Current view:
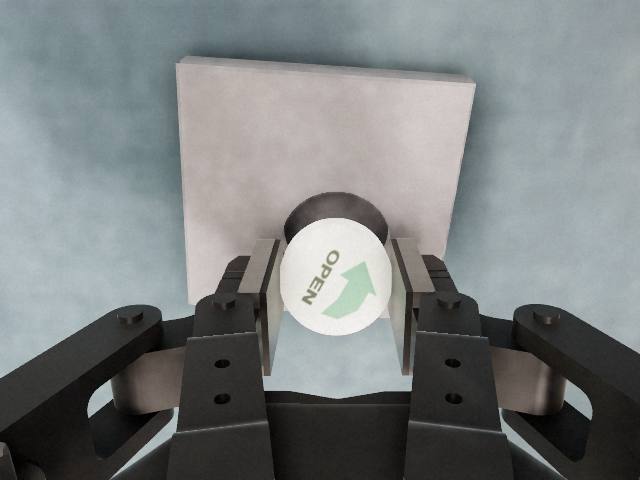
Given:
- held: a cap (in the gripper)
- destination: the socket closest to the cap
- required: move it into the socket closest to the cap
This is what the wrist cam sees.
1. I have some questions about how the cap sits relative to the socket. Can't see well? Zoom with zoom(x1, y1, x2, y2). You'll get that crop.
zoom(250, 170, 460, 380)
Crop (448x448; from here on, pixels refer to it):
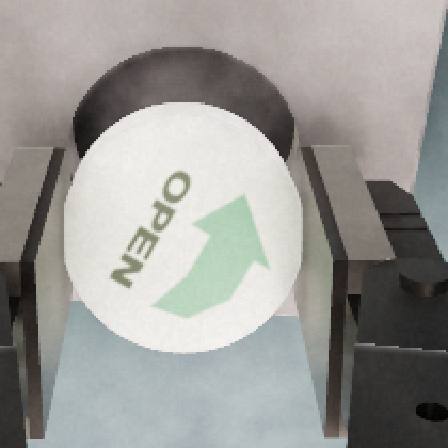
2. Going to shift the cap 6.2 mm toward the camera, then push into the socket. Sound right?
Not yet. Tilt the cap's rear end 19° away from the camera, pivoting on its leading end. Then make that move, and guide it straight in.
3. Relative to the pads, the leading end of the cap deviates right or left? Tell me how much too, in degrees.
0°
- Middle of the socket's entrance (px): (183, 153)
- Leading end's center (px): (182, 216)
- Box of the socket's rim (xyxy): [68, 47, 299, 252]
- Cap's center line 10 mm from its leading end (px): (182, 230)
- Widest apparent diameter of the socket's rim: 231 px
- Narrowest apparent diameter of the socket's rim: 205 px
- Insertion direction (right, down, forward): [0.03, -0.45, 0.89]
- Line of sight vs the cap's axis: 11°
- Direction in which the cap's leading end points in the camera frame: [0.02, -0.14, 0.99]
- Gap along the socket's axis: 7.0 mm
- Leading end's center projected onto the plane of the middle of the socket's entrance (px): (182, 191)
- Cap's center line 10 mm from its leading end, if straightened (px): (181, 253)
